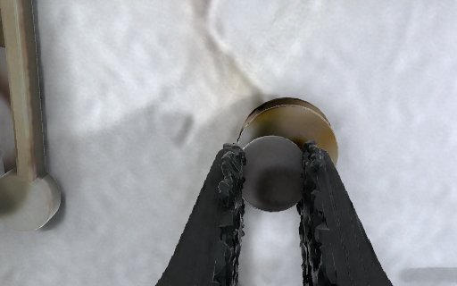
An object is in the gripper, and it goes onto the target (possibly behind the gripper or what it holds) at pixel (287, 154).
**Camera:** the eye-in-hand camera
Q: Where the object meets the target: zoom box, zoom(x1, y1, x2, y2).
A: zoom(80, 16, 350, 286)
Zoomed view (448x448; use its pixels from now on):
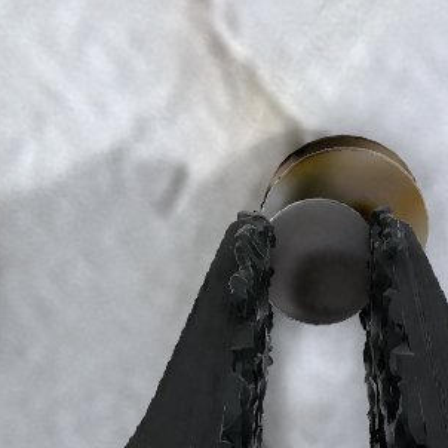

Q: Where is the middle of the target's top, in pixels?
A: (344, 229)

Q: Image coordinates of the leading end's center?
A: (317, 259)

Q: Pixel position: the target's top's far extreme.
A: (349, 306)

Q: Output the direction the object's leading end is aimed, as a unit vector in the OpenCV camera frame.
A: [0.08, -0.08, 0.99]

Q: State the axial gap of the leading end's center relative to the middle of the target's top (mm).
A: 3.6 mm

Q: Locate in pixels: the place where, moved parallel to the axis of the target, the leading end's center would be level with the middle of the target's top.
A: (317, 249)

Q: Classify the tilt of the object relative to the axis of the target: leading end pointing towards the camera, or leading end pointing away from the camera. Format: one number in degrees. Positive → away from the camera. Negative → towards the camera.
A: +14

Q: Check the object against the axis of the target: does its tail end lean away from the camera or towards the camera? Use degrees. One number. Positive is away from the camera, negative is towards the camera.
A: -14

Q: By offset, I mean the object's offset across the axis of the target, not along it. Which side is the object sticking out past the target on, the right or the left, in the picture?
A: left

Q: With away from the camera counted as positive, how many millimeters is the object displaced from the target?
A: 2.7 mm

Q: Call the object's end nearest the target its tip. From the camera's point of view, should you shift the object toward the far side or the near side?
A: The near side
